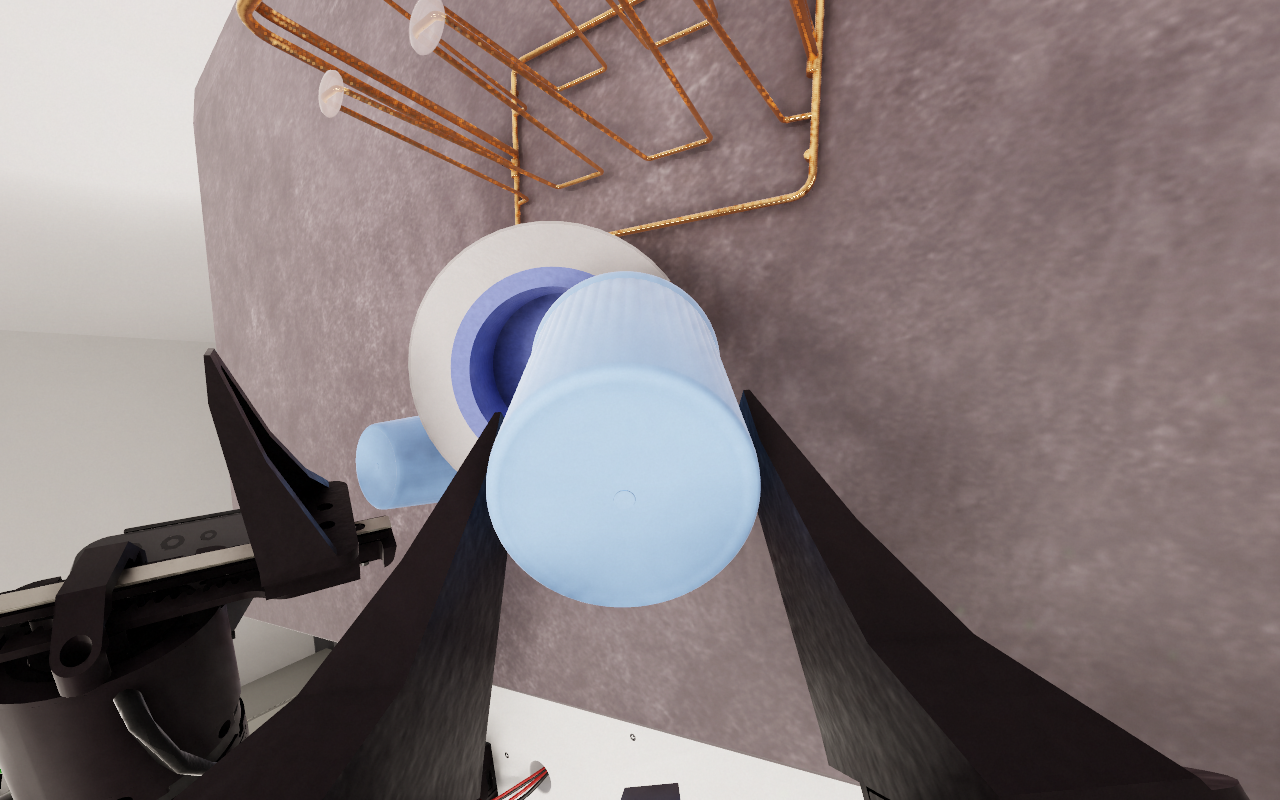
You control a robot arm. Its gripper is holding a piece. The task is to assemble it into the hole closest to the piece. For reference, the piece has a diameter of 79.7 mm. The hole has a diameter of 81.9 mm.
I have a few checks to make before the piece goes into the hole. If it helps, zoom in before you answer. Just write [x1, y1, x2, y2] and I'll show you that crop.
[370, 190, 850, 670]
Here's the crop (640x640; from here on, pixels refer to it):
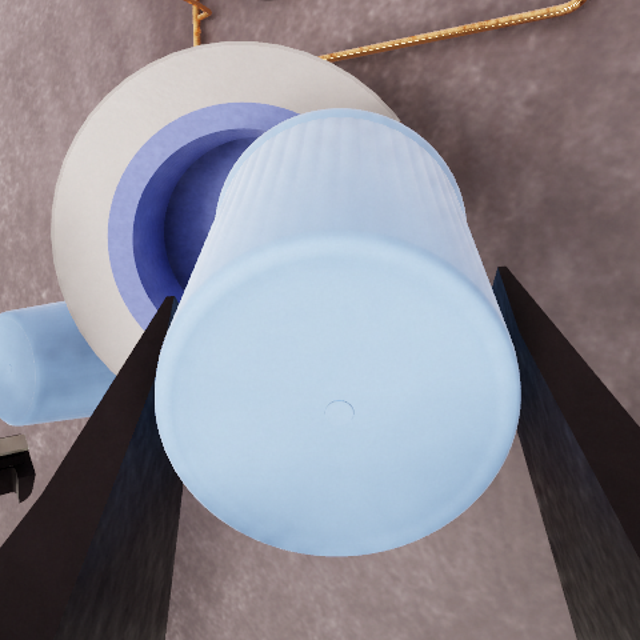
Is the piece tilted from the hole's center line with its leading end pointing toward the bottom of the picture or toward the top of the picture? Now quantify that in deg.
9 degrees up
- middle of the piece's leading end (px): [341, 237]
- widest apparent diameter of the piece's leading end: 249 px
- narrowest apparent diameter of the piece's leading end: 240 px
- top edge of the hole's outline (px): [244, 128]
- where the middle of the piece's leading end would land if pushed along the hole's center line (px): [342, 232]
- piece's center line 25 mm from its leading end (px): [341, 260]
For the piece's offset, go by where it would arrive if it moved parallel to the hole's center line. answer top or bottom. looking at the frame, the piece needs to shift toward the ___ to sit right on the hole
bottom
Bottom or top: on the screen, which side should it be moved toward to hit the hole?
bottom
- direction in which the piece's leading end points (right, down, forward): [-0.03, -0.32, 0.95]
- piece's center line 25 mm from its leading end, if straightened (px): [341, 246]
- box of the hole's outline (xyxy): [132, 129, 361, 355]
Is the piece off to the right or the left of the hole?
It's off to the right.
